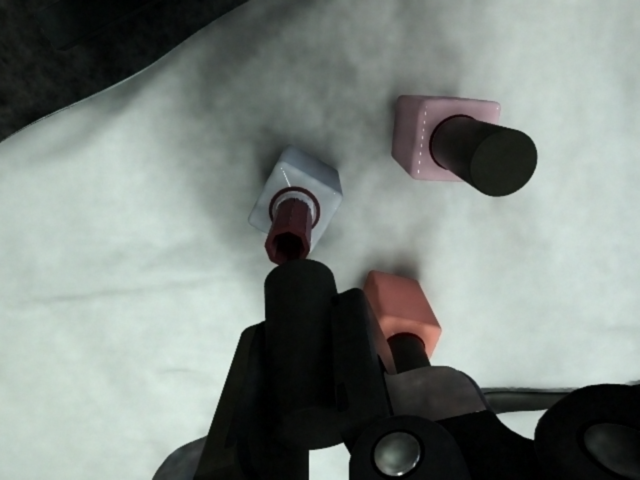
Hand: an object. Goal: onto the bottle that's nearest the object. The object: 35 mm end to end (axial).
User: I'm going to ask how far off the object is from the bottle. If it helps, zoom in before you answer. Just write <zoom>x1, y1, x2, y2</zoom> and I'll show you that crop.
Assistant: <zoom>180, 140, 520, 480</zoom>
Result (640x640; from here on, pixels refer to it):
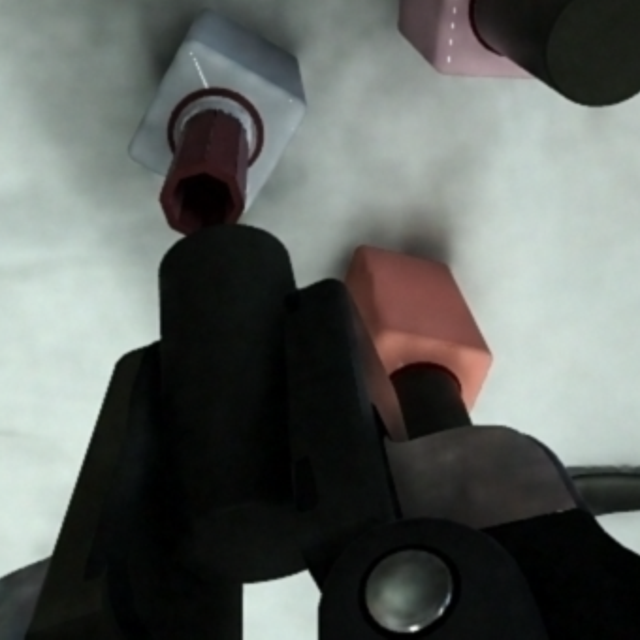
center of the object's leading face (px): (225, 270)
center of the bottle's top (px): (201, 202)
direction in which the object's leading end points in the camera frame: [-0.13, -0.64, 0.75]
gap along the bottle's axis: 16.8 mm
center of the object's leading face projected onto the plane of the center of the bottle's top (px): (230, 215)
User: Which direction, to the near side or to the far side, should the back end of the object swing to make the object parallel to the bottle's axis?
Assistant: near side
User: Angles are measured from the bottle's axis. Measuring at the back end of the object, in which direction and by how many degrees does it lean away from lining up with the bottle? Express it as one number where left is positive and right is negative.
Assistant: -10°
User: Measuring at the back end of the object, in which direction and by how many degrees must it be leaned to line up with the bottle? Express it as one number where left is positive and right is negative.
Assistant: +10°
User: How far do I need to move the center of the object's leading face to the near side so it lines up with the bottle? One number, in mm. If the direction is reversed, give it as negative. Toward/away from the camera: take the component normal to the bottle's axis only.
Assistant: 1.4
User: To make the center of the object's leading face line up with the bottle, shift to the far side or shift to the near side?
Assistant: near side
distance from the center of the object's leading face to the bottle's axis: 4.7 mm
